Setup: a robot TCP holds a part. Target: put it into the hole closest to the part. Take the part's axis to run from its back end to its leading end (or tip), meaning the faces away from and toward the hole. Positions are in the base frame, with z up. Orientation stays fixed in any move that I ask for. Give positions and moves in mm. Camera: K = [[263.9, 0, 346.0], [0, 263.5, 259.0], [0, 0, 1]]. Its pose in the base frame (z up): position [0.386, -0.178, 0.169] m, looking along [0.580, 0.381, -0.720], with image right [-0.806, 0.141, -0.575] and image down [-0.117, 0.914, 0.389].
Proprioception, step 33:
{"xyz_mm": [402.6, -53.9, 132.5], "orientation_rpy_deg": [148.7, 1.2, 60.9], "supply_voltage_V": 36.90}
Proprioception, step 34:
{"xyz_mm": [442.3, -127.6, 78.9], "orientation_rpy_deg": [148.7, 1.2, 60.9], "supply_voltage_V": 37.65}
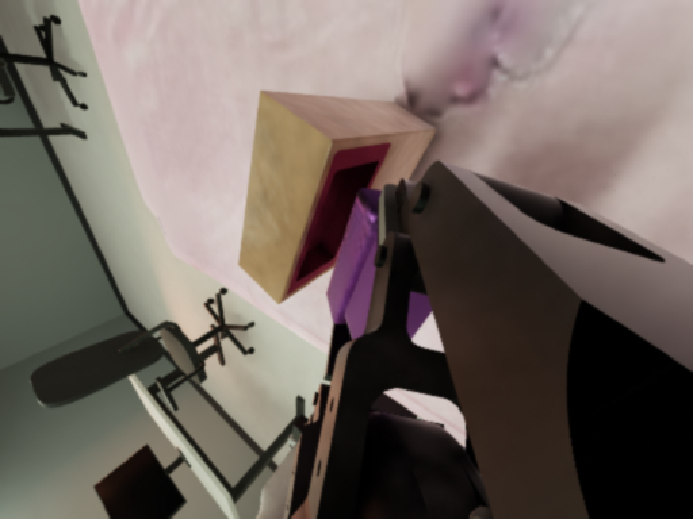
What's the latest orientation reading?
[148.7, 1.2, 60.9]
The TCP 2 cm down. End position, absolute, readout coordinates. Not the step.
[442.3, -127.6, 58.9]
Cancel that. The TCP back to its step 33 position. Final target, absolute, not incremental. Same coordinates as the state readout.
[402.6, -53.9, 132.5]
